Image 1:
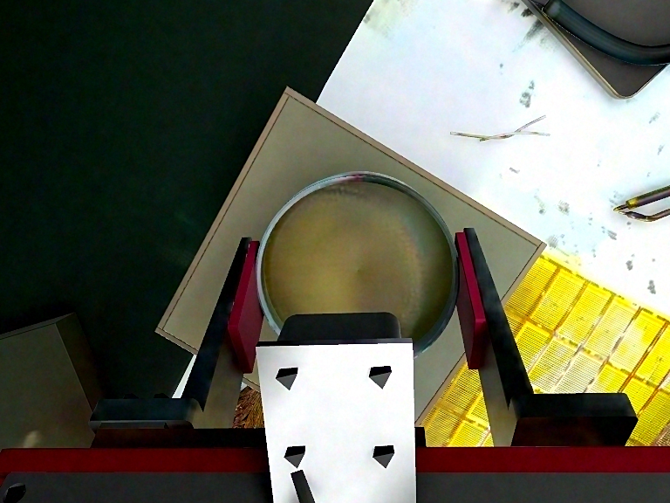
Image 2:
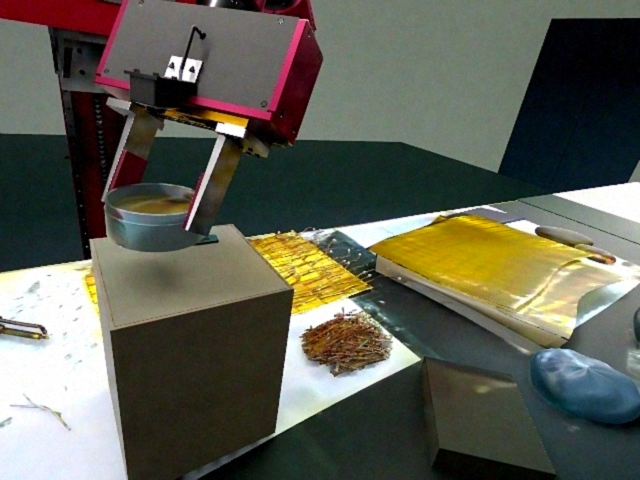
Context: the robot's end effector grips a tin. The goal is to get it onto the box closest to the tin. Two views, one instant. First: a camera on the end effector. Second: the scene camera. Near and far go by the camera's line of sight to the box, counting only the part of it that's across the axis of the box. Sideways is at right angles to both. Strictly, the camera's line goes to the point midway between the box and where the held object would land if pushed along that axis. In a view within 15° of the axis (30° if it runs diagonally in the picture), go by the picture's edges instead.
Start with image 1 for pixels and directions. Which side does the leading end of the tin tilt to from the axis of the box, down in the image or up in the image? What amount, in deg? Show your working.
Leading end at [359, 260]
20 mm back along its center line: [357, 273]
If it were straight, that would be at [357, 272]
The difference has a component of 1.2 px down in the image
At about 2.73 px/mm, that's 1.2 / 2.73 = 0.4 mm
Its back end leans asin(0.4 / 20) = 1° that way, so its leading end points up in the image
So: up, 1 deg
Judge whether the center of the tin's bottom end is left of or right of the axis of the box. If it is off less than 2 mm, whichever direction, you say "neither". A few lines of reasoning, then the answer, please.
Leading end at [359, 260], box at [341, 290]
Gap along the axis ≈ 32.8 mm
Pushed straight on, it lands at [361, 245]
Its miss has a component of 19.2 px right
Scale that way ≈ 2.15 px/mm
Offset = 19.2 / 2.15 = 8.9 mm
So: right
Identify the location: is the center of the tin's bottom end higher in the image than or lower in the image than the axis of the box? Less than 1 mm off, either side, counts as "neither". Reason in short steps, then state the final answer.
Leading end at [359, 260], box at [341, 290]
Gap along the axis ≈ 32.8 mm
Pushed straight on, it lands at [361, 245]
Its miss has a component of 45.1 px up in the image
Scale that way ≈ 2.1 px/mm
Offset = 45.1 / 2.1 = 21.5 mm
So: higher
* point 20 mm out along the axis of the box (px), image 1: [338, 302]
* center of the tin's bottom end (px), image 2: [158, 232]
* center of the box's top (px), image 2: [187, 262]
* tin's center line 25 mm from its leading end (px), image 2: [157, 202]
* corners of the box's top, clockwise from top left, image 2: [88, 238], [232, 223], [295, 288], [109, 331]
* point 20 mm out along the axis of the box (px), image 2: [187, 241]
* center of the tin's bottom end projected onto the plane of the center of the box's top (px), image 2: [160, 269]
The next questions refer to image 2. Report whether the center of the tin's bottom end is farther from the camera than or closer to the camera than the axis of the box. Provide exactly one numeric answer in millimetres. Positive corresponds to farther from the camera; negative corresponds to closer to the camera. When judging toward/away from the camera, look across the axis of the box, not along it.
-8.5
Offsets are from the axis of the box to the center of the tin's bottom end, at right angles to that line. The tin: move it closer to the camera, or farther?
Farther
